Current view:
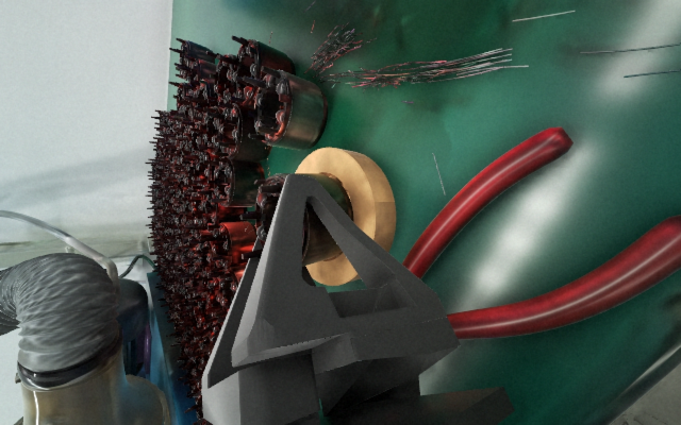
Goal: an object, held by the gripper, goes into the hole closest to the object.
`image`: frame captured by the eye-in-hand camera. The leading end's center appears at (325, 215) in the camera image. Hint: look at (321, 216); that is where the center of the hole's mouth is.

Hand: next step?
Tilt the object's back end 4.0° toward the top of the picture, pivoting on its leading end. Shift the object 7 mm further from the camera. Then slide it straight in.
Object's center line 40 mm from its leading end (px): (261, 224)
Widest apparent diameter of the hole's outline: 89 px
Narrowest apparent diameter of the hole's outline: 56 px
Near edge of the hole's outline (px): (353, 215)
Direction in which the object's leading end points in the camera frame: [0.73, -0.10, 0.68]
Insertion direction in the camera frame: [0.73, -0.03, 0.68]
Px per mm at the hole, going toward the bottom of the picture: 1.6
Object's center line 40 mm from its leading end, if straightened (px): (261, 218)
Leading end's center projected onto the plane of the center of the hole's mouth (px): (329, 215)
